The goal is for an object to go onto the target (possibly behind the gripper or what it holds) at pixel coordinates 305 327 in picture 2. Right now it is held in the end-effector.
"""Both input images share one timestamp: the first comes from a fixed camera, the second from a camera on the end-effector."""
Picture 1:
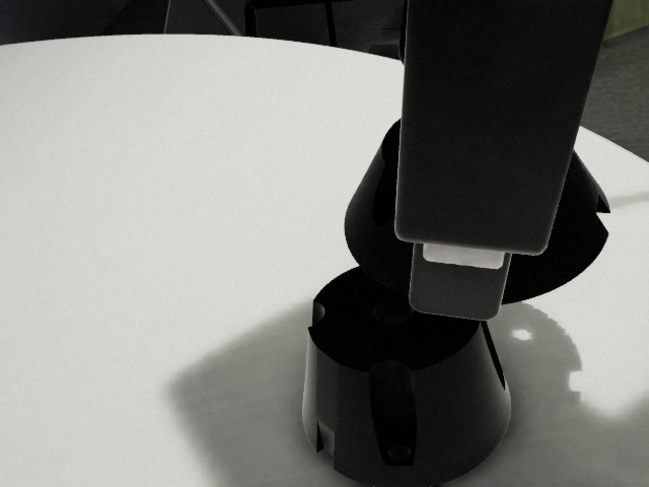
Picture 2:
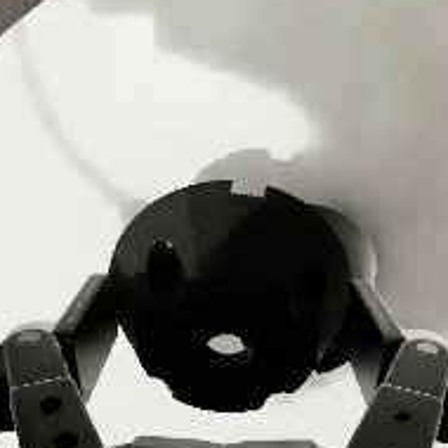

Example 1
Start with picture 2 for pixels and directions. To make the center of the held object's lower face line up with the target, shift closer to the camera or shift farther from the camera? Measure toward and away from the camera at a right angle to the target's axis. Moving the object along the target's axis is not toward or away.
farther

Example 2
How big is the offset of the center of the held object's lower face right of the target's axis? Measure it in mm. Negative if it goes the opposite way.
-25

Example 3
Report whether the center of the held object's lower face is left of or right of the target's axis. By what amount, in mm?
left, 25 mm

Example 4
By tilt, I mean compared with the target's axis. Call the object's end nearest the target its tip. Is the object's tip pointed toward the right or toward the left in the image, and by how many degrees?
Toward the left, 5°

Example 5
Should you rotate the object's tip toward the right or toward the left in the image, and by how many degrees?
Toward the right, 5°
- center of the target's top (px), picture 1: (393, 310)
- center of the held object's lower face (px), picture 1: (472, 213)
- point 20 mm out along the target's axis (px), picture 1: (386, 252)
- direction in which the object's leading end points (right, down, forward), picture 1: [0.16, 0.75, 0.64]
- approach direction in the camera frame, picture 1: [0.15, 0.81, 0.57]
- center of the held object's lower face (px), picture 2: (229, 298)
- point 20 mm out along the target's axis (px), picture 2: (307, 366)
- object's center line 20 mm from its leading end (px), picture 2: (228, 341)
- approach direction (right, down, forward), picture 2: [0.07, -0.45, 0.89]
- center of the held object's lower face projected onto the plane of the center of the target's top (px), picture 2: (234, 271)
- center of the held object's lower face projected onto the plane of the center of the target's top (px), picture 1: (474, 255)

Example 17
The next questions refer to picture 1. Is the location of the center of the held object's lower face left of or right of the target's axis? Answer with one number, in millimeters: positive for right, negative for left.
24

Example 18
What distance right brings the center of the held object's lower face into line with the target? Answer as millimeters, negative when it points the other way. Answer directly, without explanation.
-24
